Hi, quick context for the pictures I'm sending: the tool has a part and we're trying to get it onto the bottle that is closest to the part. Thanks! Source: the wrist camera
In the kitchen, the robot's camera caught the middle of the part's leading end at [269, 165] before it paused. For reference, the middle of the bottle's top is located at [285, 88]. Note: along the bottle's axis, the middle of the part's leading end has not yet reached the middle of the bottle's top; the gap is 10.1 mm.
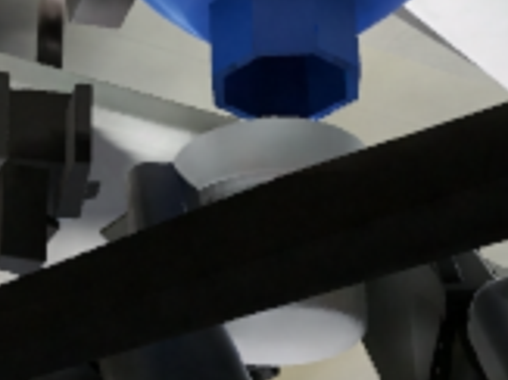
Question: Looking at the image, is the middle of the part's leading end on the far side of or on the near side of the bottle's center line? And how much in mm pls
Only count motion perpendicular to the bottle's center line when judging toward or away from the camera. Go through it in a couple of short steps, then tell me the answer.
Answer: Leading end at [269, 165], bottle at [285, 88]
Gap along the axis ≈ 10.1 mm
Pushed straight on, it lands at [266, 97]
Its miss has a component of 7.6 px to the far side
Scale that way ≈ 3.94 px/mm
Offset = 7.6 / 3.94 = 1.9 mm
=> 1.9 mm to the far side
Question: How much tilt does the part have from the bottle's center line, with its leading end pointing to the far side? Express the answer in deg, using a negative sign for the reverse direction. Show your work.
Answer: If it were straight, the part would be seen about 62° from end-on
It's seen about 61° from end-on
Its tail end leans 62 - 61 = 1° to the near side, so its leading end points to the far side
=> +1
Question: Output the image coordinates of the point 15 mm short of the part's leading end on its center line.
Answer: [280, 273]
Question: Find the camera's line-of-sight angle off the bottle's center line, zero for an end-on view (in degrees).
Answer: 59
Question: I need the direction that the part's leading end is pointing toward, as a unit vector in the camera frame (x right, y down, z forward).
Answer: [0.01, -0.86, 0.51]
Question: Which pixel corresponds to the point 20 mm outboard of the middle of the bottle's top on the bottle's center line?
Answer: [294, 228]
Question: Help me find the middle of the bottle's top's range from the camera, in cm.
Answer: 17.3 cm
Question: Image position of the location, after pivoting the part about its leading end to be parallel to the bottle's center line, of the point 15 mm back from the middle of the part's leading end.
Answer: [275, 274]
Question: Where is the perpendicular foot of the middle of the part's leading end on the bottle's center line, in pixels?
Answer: [289, 156]
